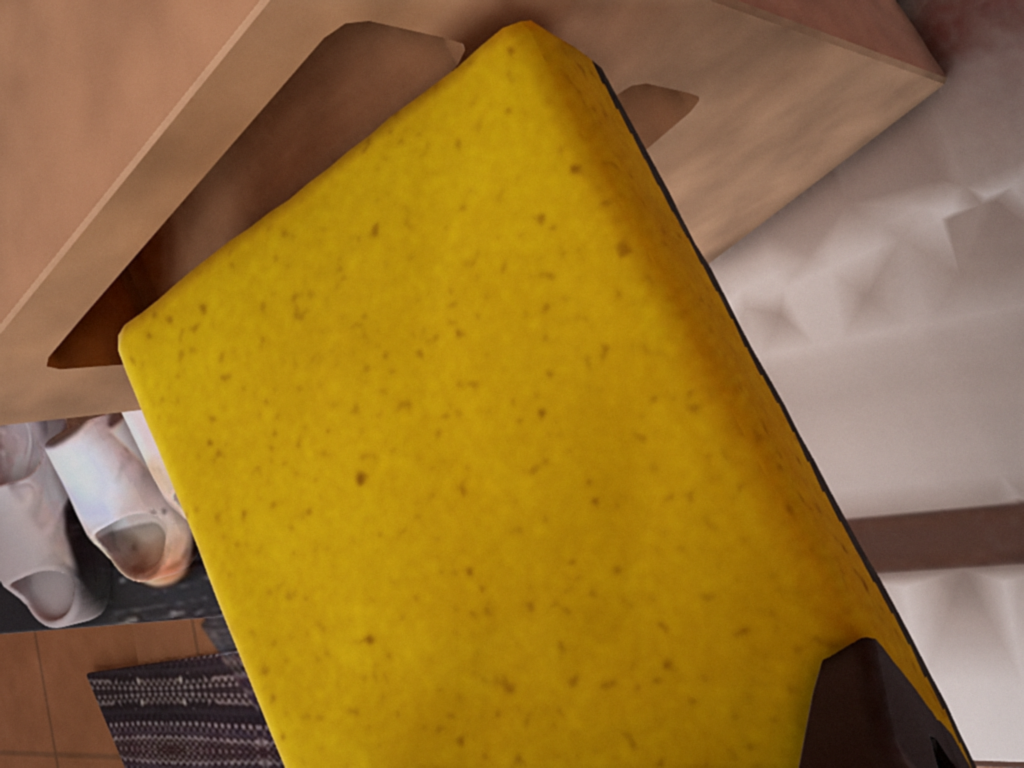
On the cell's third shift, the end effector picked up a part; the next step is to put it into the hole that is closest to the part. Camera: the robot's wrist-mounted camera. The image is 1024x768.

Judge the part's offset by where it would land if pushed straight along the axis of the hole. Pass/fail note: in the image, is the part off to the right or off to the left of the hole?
Off to the right

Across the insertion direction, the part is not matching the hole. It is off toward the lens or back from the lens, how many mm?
Toward the lens, 2 mm.

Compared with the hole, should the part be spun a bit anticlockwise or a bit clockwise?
anticlockwise
